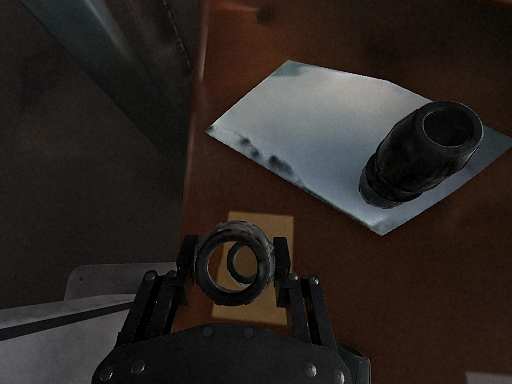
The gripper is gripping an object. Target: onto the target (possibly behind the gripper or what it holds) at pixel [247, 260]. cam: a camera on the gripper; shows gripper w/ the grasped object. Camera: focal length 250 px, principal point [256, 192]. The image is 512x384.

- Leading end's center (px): [237, 257]
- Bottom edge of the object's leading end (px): [236, 296]
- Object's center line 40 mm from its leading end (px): [233, 265]
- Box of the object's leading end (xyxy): [200, 220, 273, 295]
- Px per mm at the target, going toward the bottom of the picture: 1.3
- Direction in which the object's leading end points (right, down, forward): [-0.03, 0.16, 0.99]
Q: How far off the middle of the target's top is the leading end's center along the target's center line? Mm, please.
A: Unclear when looking along the axis: probably 35 to 57 mm. A side view would help.
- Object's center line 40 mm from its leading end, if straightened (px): [220, 253]
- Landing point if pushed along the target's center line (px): [247, 259]
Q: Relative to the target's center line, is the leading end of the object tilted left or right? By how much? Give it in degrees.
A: Left, 9 degrees
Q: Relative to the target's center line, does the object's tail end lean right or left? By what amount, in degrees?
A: Right, 9 degrees
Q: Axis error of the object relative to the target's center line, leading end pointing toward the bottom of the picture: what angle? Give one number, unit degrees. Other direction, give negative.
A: -8
